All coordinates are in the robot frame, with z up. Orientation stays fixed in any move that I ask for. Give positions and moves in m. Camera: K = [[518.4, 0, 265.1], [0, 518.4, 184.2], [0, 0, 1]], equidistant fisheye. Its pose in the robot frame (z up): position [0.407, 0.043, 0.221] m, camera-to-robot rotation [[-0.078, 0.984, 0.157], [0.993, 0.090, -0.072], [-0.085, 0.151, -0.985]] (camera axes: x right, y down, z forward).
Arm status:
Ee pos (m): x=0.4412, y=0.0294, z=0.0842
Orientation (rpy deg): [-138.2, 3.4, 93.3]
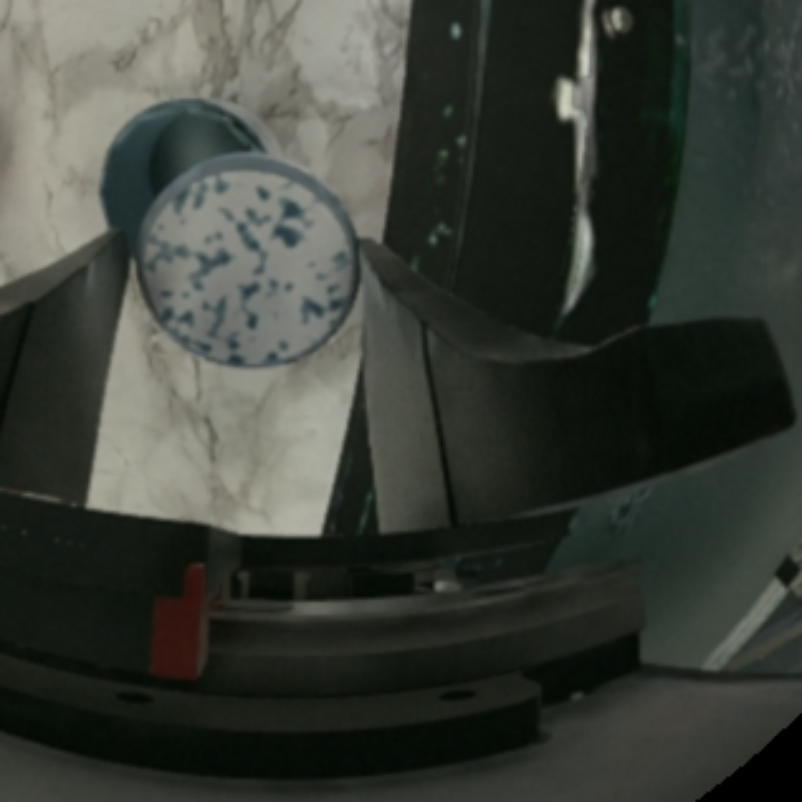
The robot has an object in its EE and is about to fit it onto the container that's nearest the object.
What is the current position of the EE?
x=0.4412, y=0.0294, z=0.0842

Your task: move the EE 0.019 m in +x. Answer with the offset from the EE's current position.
x=0.0190, y=0.0000, z=0.0000

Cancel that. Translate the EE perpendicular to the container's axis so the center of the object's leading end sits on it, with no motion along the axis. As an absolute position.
x=0.4264, y=0.0038, z=0.0842
